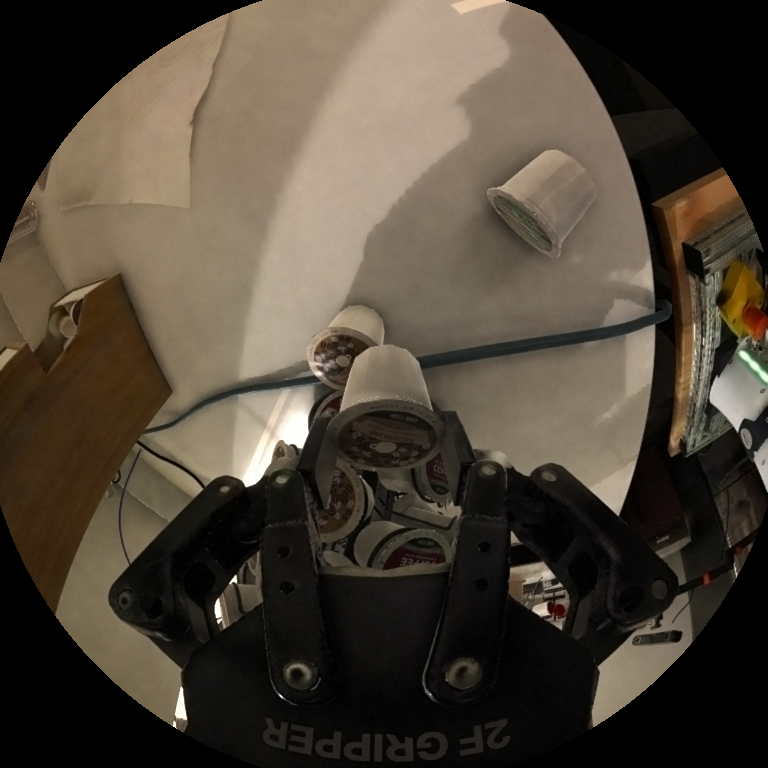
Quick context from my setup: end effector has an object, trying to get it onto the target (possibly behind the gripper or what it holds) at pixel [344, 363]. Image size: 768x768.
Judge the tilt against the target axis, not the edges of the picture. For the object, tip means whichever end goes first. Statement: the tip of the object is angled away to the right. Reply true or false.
false
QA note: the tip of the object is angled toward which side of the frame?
Left
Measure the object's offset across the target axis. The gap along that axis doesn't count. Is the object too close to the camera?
Yes.
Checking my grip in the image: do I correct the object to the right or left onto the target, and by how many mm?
Left, 23.9 mm
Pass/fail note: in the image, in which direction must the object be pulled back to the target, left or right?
Left
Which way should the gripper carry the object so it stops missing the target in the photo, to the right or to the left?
It should carry it to the left.
